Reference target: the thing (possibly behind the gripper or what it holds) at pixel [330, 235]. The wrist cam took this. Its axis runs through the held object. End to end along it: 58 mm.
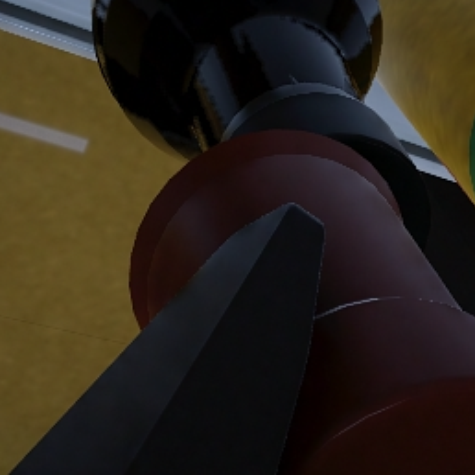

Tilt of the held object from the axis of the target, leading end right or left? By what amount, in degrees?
6° left
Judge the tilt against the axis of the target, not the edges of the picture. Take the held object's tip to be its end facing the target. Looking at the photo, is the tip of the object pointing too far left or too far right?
It's pointing too far left.
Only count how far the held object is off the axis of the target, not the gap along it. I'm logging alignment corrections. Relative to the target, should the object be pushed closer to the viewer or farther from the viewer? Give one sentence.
It should be pushed farther from the viewer.
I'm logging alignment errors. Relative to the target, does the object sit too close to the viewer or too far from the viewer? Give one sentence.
It sits too close to the viewer.
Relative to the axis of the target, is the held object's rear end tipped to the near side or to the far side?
Near side
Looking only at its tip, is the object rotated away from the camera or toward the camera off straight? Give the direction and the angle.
Away from the camera, 8°
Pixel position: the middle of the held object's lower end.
(273, 268)
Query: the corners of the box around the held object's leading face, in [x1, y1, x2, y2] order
[129, 129, 405, 398]
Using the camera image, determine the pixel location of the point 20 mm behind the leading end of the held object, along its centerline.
(314, 338)
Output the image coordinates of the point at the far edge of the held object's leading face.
(323, 381)
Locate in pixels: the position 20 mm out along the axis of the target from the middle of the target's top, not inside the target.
(367, 312)
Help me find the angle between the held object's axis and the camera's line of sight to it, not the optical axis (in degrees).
28
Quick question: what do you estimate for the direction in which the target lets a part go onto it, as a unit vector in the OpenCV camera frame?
[-0.25, -0.40, 0.88]
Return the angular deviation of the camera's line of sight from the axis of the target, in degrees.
35
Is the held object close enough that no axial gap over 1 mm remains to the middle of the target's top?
No
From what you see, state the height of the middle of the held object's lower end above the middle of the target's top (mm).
15
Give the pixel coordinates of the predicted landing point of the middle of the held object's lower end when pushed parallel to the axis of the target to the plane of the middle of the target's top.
(254, 213)
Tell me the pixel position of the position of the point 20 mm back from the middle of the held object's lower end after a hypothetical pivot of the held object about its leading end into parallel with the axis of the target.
(306, 363)
